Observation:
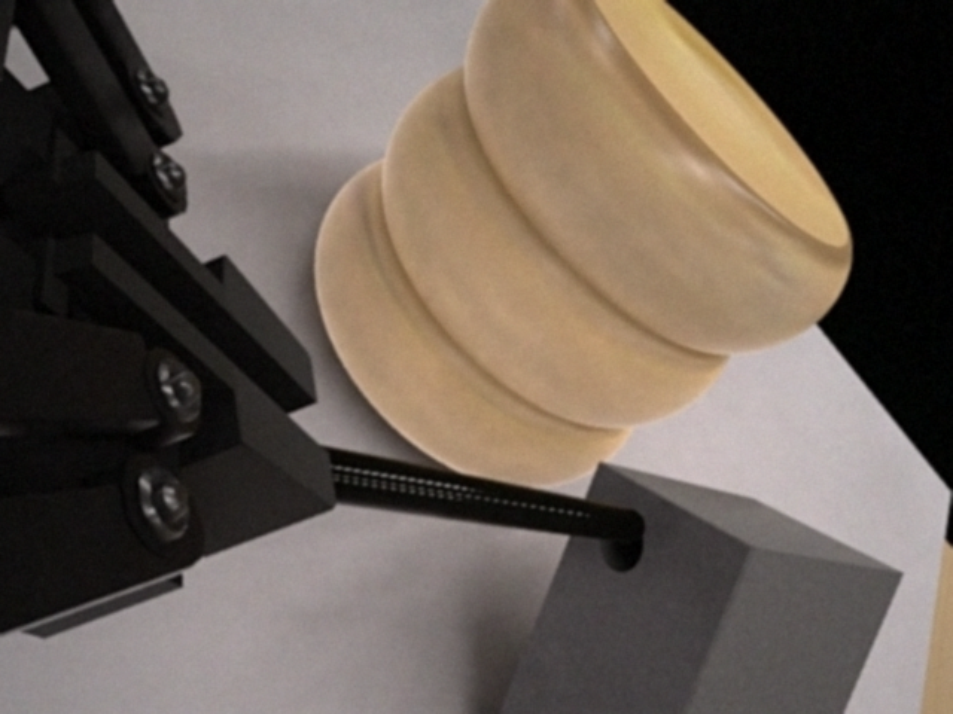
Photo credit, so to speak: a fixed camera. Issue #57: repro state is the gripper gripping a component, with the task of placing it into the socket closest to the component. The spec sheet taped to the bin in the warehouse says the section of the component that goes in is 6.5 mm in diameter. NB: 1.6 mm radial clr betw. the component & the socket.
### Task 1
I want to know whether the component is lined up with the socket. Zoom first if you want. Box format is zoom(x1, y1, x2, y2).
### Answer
zoom(520, 410, 740, 630)
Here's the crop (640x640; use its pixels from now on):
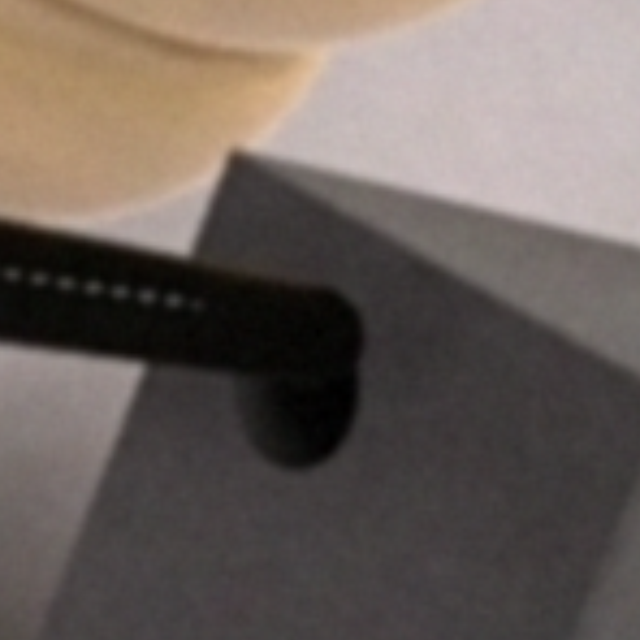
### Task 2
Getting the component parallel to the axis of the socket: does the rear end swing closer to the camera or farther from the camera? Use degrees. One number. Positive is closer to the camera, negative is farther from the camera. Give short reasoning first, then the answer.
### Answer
If it were straight, the component would be seen about 39° from end-on
It's seen about 38° from end-on
Its rear end leans 39 - 38 = 1° closer to the camera, so its leading end points farther from the camera
Answer: -1
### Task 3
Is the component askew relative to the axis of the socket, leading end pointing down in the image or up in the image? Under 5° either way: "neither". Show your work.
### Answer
Leading end at [346, 339]
20 mm back along its center line: [107, 299]
If it were straight, that would be at [104, 297]
The difference has a component of 1.5 px down in the image
At about 19.38 px/mm, that's 1.5 / 19.38 = 0.1 mm
Its rear end leans asin(0.1 / 20) = 0° that way
Answer: neither
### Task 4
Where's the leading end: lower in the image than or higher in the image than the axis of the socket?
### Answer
higher
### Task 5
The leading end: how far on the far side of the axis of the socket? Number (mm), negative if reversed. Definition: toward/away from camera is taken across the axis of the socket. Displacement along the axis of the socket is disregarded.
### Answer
-6.4
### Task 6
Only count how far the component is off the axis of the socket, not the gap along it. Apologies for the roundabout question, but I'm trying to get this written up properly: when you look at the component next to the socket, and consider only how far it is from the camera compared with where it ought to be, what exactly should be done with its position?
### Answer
Move it farther from the camera
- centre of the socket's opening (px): [295, 388]
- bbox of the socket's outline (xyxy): [234, 308, 359, 470]
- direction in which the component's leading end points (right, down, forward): [0.75, 0.24, 0.61]
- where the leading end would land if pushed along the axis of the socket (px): [386, 346]
